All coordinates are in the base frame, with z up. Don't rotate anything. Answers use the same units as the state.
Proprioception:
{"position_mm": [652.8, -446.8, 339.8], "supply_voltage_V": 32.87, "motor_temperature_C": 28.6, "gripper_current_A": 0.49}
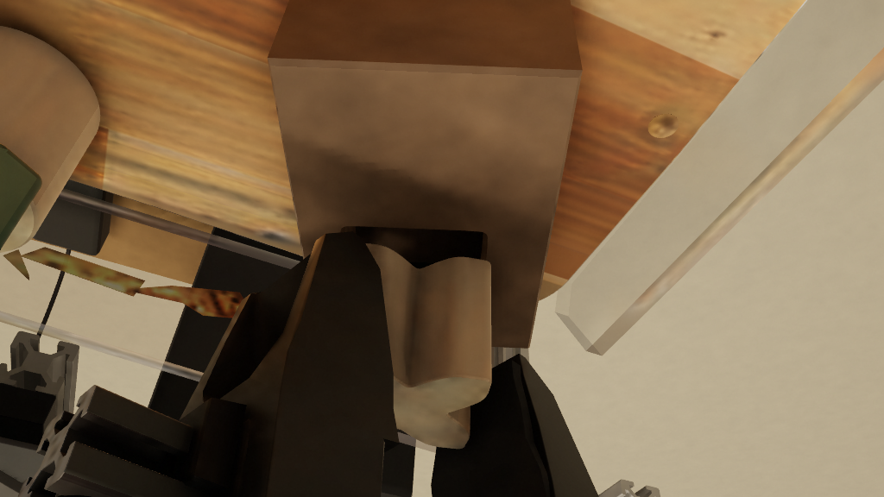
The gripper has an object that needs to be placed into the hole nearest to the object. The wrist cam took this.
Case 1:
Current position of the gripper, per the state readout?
[652.8, -446.8, 339.8]
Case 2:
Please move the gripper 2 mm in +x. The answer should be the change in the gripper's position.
[2.0, 0.0, 0.0]
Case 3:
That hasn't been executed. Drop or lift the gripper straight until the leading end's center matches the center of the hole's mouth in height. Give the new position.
[652.8, -446.8, 337.6]
